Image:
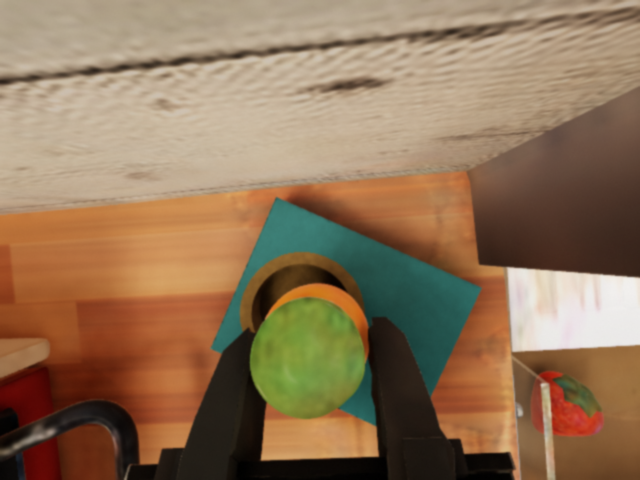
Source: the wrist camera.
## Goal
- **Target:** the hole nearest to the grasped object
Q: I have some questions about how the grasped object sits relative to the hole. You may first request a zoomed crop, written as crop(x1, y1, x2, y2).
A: crop(140, 200, 420, 480)
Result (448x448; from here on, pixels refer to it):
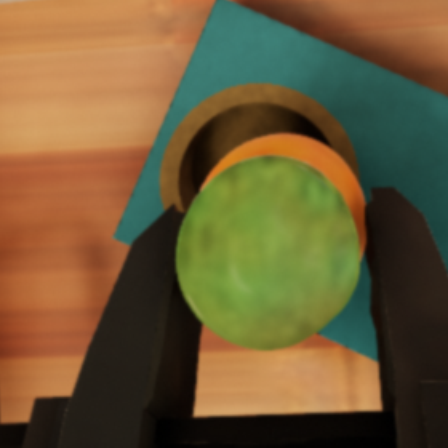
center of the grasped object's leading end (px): (285, 210)
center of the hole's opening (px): (258, 183)
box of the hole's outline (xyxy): [178, 102, 340, 264]
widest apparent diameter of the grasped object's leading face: 155 px
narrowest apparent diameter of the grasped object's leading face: 151 px
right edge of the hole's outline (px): (340, 184)
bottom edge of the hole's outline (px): (258, 264)
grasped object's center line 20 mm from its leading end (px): (279, 226)
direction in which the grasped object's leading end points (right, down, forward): [0.07, 0.08, 0.99]
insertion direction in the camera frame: [0.06, -0.02, 1.00]
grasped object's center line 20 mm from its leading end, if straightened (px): (279, 236)
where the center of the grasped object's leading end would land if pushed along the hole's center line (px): (288, 201)

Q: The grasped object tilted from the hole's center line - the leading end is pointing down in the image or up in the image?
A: down

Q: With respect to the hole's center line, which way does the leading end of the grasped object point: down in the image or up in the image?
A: down

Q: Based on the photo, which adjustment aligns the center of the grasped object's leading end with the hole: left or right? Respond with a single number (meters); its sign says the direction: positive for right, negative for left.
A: -0.0075

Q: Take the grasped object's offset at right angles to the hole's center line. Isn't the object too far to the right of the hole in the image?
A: Yes

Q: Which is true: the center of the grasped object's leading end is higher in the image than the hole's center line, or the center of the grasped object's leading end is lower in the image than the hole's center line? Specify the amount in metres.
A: lower, 0.0045 m
